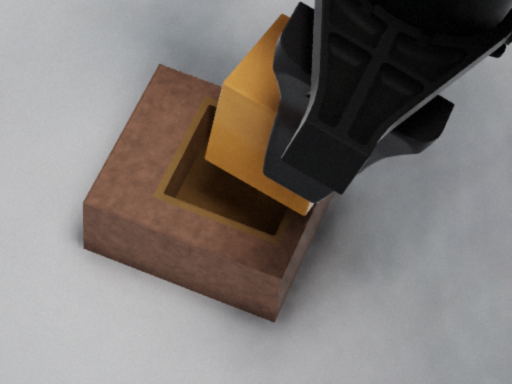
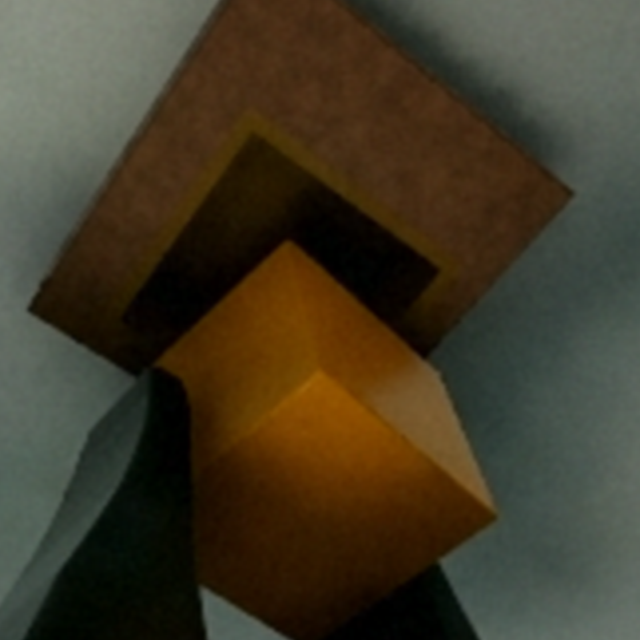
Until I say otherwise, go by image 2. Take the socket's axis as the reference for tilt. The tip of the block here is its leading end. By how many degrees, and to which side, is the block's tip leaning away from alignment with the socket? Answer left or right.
2.8 degrees, left
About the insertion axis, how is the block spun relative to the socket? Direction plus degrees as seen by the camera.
CW 8.6°
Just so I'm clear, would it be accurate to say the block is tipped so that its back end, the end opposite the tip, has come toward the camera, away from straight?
No
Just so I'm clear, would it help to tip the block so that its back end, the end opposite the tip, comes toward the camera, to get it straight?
Yes
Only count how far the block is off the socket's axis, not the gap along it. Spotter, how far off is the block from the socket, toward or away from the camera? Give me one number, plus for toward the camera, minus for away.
-14.6 mm
